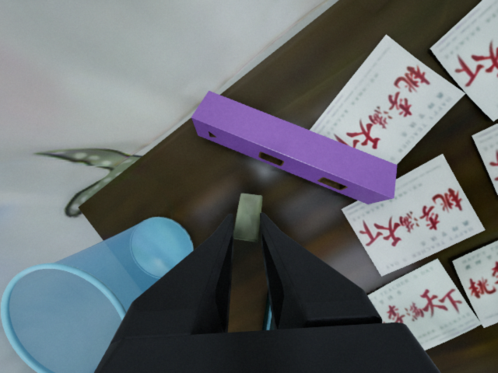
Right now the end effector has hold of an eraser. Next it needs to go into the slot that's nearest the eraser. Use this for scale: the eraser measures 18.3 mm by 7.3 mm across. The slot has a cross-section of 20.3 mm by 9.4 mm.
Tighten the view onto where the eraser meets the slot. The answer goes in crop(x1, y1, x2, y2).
crop(180, 80, 330, 230)
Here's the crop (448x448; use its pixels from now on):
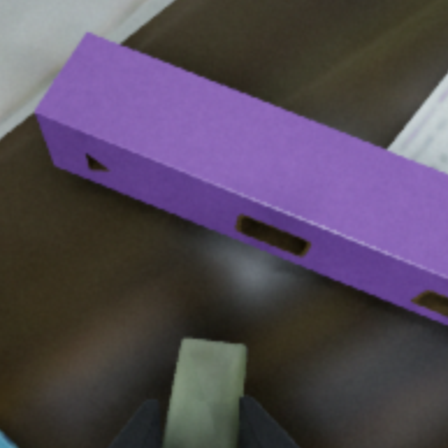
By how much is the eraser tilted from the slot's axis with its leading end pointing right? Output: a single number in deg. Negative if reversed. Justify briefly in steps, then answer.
Leading end at (214, 345)
20 mm back along its center line: (204, 413)
If it were straight, that would be at (187, 412)
The difference has a component of 16.7 px right
At about 3.82 px/mm, that's 16.7 / 3.82 = 4.4 mm
Its tail end leans asin(4.4 / 20) = 13° that way, so its leading end points left
So: -13
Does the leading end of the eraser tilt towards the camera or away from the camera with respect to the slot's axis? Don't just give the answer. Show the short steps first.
If it were straight, the eraser would be seen about 75° from end-on
It's seen about 62° from end-on
Its tail end leans 75 - 62 = 13° towards the camera, so its leading end points away from the camera
So: Away
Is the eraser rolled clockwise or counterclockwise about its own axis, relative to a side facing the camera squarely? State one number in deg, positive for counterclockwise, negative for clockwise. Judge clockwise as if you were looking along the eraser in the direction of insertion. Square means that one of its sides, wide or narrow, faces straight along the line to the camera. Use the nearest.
3
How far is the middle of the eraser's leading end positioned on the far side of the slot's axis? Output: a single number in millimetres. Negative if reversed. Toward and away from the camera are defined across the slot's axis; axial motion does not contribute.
4.0
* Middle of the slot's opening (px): (272, 236)
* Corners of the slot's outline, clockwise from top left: (243, 215), (308, 242), (299, 256), (238, 231)
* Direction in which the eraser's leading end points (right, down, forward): [0.14, -0.85, 0.51]
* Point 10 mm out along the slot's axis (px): (260, 264)
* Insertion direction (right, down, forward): [0.37, -0.87, 0.31]
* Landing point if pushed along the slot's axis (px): (258, 238)
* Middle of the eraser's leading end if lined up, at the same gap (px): (227, 346)
